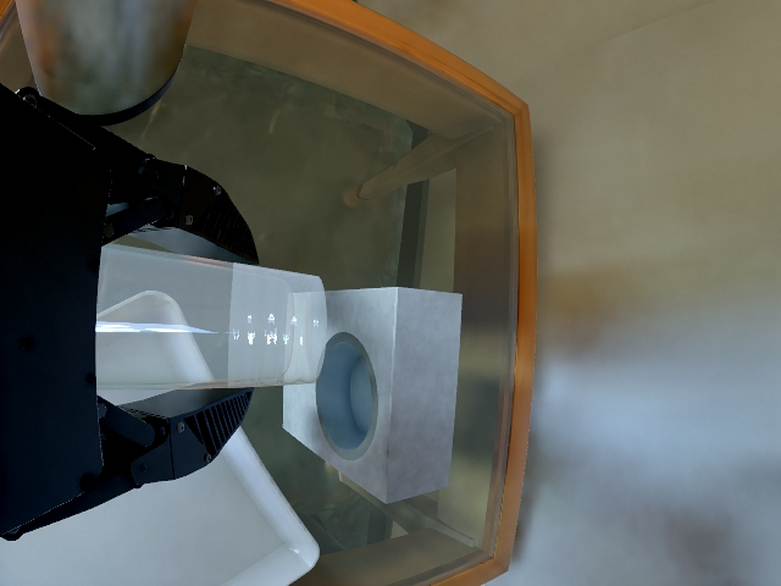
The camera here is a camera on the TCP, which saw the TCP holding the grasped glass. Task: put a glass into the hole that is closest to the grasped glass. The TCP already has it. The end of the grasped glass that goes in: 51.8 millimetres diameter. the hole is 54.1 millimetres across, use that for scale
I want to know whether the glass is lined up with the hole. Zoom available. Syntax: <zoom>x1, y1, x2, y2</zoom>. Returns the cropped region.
<zoom>30, 10, 490, 470</zoom>
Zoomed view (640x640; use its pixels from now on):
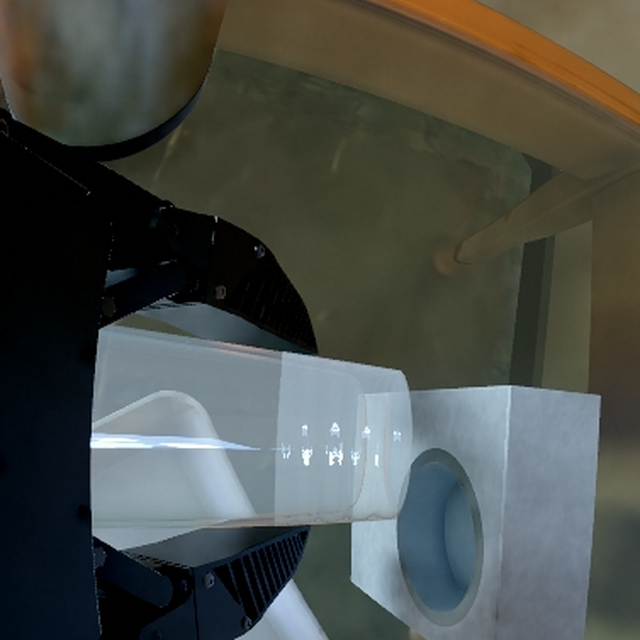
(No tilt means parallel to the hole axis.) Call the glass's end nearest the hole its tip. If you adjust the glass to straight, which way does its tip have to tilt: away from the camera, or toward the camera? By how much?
Away from the camera, 12 degrees
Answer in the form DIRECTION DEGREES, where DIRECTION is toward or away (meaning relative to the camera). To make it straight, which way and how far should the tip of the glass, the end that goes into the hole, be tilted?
away 12
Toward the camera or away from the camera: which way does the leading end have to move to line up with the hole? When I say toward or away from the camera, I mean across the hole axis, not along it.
Away
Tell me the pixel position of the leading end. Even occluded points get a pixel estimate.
[396, 444]
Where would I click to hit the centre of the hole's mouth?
[433, 537]
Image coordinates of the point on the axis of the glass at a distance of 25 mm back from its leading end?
[320, 441]
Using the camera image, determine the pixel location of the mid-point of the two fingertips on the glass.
[287, 437]
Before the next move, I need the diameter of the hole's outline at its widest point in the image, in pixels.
151 px
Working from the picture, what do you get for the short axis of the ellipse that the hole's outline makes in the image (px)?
73 px
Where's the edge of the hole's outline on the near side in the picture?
[474, 543]
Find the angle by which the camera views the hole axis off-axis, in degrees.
62°
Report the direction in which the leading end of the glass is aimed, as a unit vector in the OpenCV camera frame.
[0.92, 0.07, 0.39]
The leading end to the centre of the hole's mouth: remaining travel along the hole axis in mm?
17.6 mm
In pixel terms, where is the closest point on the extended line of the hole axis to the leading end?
[388, 540]
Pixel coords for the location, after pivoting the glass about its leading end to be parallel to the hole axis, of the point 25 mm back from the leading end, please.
[323, 441]
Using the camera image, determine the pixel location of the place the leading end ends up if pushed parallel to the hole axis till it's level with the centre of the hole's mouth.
[442, 446]
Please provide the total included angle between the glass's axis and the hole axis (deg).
12°
